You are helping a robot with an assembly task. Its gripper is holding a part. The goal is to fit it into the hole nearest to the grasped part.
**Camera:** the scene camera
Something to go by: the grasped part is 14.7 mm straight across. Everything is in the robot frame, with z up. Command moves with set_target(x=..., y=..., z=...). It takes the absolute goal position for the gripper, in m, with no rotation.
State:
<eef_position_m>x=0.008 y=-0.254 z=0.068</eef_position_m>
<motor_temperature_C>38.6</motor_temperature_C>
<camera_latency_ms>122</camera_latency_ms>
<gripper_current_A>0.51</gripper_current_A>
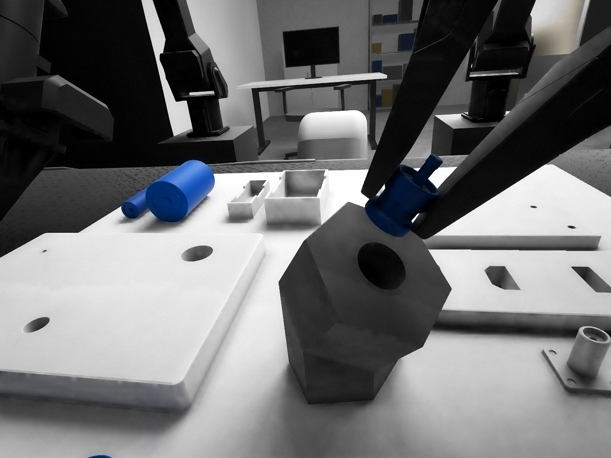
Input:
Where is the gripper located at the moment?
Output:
x=0.008 y=-0.254 z=0.068
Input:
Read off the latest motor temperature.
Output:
38.6 C
